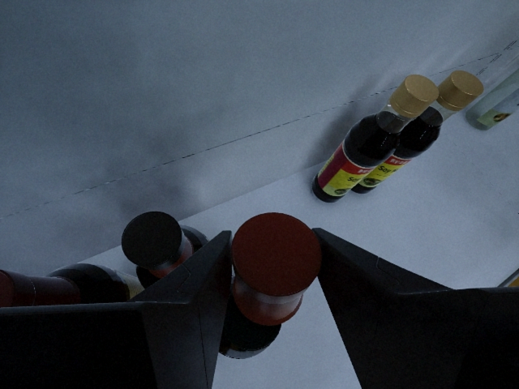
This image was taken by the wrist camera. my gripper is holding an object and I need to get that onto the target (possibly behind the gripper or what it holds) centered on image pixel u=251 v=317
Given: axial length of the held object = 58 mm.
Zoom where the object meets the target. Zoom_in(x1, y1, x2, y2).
zoom_in(140, 159, 370, 389)
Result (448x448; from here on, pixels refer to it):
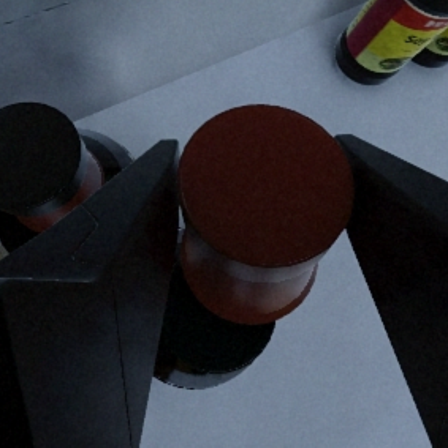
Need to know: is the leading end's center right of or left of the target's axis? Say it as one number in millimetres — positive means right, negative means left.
8
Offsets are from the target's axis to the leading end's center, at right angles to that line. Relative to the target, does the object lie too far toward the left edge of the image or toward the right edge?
It lies too far toward the right edge.
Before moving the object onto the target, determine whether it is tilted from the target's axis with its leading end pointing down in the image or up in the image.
Down
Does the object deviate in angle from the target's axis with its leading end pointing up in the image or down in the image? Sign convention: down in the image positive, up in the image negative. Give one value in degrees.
8
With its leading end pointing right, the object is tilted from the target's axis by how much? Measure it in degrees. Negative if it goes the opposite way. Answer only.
6
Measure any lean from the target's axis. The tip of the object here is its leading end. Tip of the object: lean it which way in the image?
Left
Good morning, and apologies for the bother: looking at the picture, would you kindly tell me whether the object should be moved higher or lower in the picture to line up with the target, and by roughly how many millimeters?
Lower, by 15 mm
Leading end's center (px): (249, 250)
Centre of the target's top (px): (218, 308)
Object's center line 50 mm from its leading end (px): (266, 192)
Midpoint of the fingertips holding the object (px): (247, 159)
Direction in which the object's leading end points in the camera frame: [-0.04, 0.55, 0.84]
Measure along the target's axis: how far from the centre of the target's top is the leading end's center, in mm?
Can't tell exactly when looking along the axis: about 2 to 18 mm. A look from the side would settle it.
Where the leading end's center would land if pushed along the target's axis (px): (246, 252)
